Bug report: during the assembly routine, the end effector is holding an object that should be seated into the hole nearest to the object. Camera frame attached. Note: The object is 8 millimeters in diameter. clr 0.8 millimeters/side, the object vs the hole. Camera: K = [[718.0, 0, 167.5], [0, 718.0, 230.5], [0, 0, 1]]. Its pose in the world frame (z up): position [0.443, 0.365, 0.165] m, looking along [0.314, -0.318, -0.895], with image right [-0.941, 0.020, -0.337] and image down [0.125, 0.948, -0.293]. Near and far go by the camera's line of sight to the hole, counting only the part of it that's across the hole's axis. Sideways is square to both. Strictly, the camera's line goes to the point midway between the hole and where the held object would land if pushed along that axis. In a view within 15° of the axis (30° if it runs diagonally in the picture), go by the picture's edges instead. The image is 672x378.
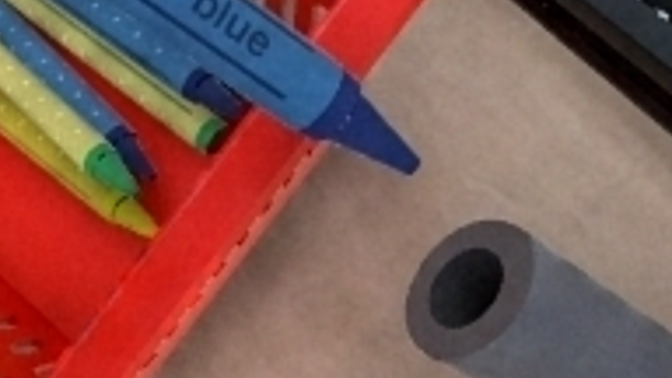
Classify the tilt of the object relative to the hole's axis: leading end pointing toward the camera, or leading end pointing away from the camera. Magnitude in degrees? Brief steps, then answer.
Leading end at (415, 168)
30 mm back along its center line: (187, 5)
If it were straight, that would be at (186, 11)
The difference has a component of 3.6 px away from the camera
At about 2.26 px/mm, that's 3.6 / 2.26 = 1.6 mm
Its tail end leans asin(1.6 / 30) = 3° that way, so its leading end points toward the camera
So: Toward, 3°

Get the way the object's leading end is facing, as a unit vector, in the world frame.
[-0.62, 0.39, -0.68]

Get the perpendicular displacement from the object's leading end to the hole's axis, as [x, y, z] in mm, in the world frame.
[2.9, 8.7, 1.7]

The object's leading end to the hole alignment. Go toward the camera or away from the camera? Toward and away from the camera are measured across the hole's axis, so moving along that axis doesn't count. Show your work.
Leading end at (415, 168), hole at (464, 287)
Gap along the axis ≈ 10.1 mm
Pushed straight in, it lands at (479, 211)
Its miss has a component of 33.6 px away from the camera
Scale that way ≈ 6.22 px/mm
Offset = 33.6 / 6.22 = 5.4 mm
So: Toward

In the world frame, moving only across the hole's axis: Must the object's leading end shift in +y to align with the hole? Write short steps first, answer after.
Move down in the image ≈ 7.7 mm, along [0.67, 0.70, -0.24]
Move away from the camera ≈ -5.4 mm, along [0.41, -0.63, -0.66]
y: 7.7 × 0.7 + -5.4 × -0.63 = 8.8 mm
So: Yes

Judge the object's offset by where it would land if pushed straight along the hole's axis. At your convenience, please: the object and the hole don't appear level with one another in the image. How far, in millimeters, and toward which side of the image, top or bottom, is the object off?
Toward the top, 7.7 mm

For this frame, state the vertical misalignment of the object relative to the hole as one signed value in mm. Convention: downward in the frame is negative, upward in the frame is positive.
+7.7 mm

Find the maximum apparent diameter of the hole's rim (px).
91 px

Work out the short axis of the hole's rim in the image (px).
63 px

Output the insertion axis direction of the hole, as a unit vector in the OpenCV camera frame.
[0.82, 0.46, 0.33]

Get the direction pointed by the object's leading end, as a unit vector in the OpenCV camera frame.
[0.82, 0.49, 0.29]

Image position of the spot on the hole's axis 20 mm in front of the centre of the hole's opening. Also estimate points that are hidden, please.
(323, 199)
